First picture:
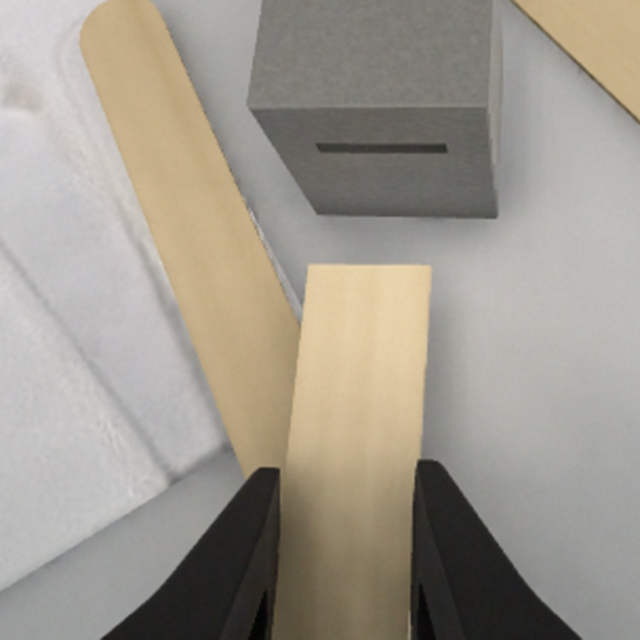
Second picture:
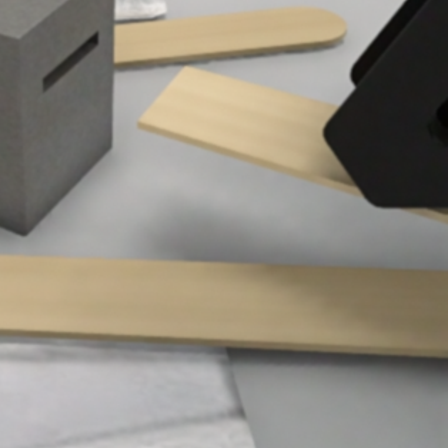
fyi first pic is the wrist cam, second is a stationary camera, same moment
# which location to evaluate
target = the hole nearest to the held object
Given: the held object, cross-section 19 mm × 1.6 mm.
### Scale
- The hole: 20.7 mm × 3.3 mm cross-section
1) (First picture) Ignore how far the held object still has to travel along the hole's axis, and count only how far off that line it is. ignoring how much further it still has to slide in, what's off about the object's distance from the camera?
it's too far

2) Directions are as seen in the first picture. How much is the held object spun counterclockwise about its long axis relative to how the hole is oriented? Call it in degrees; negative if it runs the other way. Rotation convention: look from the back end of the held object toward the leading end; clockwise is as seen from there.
4

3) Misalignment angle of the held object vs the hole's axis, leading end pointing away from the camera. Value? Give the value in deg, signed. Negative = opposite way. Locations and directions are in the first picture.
0

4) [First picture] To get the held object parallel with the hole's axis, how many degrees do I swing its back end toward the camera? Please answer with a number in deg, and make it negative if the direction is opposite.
0

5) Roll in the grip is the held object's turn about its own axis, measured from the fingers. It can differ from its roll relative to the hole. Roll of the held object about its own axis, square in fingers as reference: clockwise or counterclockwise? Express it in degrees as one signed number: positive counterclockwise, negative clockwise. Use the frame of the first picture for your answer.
15

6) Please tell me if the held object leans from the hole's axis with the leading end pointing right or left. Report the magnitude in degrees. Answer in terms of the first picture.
0°

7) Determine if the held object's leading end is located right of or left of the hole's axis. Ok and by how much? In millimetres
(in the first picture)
left, 0.2 mm

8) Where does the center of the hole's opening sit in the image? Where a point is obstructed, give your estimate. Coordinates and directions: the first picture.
(381, 148)

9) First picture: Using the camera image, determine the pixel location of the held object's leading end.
(369, 266)

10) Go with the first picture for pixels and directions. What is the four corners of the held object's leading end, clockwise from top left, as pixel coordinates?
(308, 264), (430, 265), (432, 268), (311, 267)

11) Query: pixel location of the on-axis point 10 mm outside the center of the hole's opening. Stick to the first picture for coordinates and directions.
(376, 207)

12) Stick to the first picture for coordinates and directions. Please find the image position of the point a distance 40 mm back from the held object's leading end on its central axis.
(345, 547)

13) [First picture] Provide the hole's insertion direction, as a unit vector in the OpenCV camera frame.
[0.09, -0.94, 0.34]

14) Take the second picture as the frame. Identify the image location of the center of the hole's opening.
(71, 61)

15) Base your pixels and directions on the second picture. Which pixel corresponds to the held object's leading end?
(162, 96)

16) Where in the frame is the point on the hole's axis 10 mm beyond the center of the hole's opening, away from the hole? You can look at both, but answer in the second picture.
(119, 74)

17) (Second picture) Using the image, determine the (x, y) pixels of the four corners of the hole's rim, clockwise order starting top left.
(42, 78), (98, 30), (98, 44), (43, 93)

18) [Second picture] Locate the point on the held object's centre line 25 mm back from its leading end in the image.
(301, 135)

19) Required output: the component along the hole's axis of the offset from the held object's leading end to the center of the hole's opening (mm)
18.9 mm

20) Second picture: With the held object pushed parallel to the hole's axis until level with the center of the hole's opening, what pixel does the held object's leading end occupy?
(70, 69)

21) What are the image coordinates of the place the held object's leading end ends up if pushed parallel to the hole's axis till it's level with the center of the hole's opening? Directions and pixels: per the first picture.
(379, 153)

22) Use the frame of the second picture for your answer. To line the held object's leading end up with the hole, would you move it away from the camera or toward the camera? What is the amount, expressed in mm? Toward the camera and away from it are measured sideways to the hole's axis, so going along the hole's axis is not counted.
toward, 0.5 mm

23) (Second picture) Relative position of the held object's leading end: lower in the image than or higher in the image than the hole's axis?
lower

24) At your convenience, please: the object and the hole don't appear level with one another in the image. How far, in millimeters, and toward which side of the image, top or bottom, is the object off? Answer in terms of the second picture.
Toward the bottom, 1.7 mm
